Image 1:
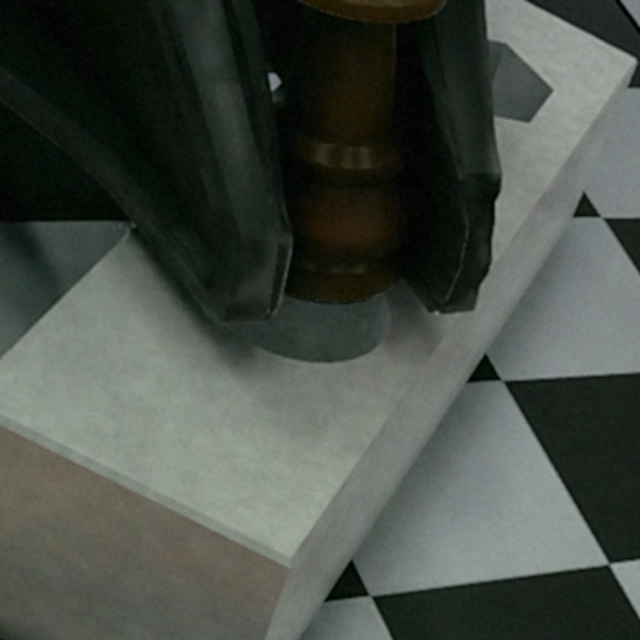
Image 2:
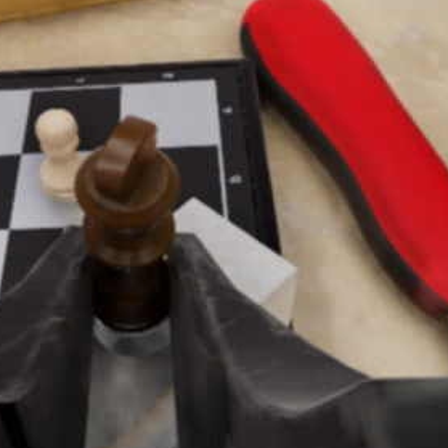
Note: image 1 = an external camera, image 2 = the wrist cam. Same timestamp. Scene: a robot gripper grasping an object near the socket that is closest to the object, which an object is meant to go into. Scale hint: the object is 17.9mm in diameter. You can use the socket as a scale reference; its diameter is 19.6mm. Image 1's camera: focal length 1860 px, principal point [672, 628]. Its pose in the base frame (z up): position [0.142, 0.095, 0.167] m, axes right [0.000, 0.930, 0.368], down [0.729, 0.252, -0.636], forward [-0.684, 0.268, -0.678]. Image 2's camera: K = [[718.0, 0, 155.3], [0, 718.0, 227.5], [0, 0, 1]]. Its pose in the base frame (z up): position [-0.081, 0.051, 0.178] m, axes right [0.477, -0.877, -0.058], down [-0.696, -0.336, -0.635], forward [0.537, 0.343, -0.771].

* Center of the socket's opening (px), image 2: [136, 316]
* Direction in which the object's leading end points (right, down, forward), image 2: [-0.01, 0.51, 0.86]
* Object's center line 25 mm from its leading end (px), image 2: [129, 242]
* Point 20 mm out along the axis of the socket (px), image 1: [345, 136]
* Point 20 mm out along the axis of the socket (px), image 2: [129, 261]
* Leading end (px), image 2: [131, 300]
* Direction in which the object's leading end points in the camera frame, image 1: [-0.24, 0.73, 0.64]
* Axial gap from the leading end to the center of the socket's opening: 5 mm
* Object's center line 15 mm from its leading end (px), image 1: [336, 123]
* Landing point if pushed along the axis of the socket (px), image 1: [304, 300]
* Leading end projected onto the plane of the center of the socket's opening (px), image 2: [133, 314]

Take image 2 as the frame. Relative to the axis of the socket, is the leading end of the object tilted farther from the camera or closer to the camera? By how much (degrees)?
9° farther
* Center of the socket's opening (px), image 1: [296, 296]
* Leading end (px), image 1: [317, 258]

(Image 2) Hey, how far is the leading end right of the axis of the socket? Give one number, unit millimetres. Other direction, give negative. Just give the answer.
-1

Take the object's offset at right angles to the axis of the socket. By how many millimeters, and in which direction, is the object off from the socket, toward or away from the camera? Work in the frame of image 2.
1 mm away from the camera

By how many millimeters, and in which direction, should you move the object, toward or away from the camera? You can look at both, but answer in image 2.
1 mm toward the camera
